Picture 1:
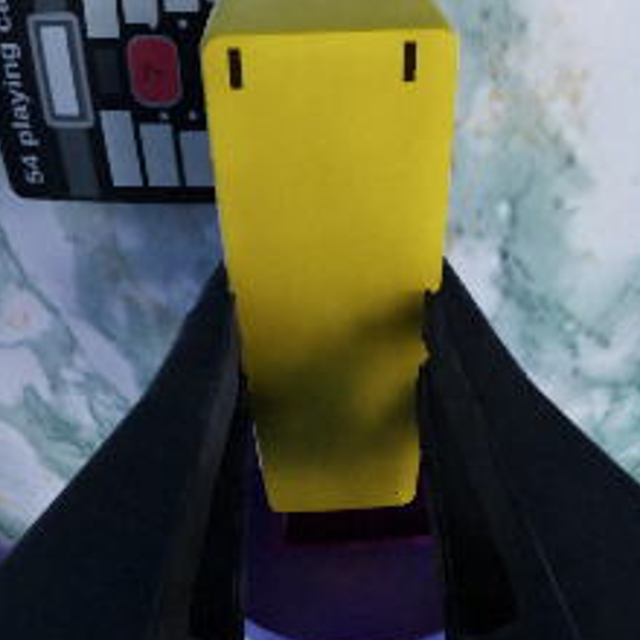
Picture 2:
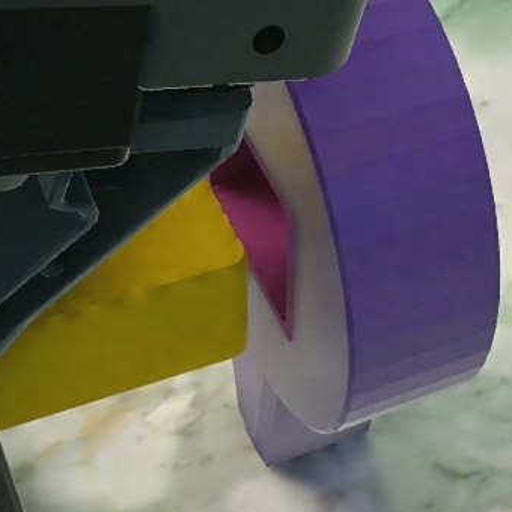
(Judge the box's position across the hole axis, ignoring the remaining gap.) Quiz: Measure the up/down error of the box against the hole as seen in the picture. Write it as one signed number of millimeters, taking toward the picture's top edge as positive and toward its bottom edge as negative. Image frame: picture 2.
-4.8 mm
